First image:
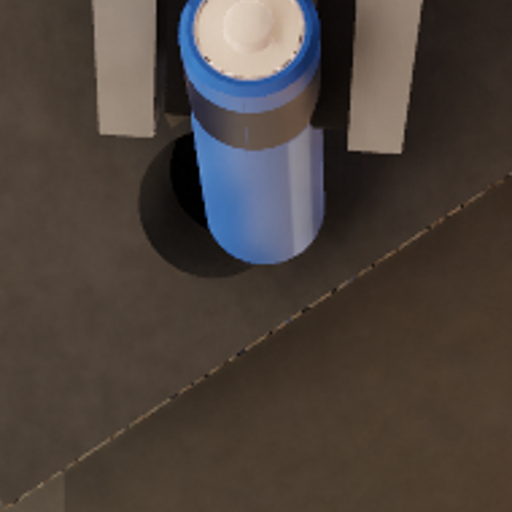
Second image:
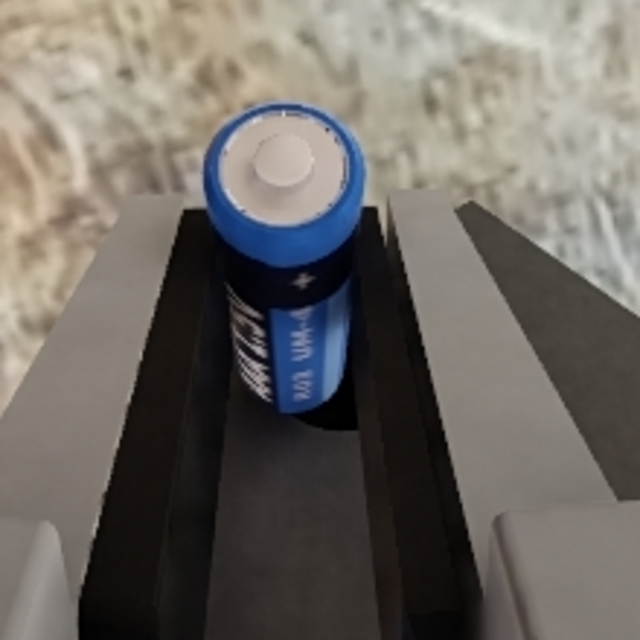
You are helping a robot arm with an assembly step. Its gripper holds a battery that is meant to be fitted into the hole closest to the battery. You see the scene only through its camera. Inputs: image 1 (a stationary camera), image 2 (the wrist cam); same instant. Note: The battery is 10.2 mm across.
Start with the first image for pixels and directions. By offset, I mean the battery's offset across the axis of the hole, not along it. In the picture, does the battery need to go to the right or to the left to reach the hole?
It needs to go to the left.
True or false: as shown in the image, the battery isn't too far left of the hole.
True
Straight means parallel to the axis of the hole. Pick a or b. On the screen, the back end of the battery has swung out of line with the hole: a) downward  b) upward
b
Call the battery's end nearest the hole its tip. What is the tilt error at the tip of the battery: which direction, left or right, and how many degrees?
Left, 2°
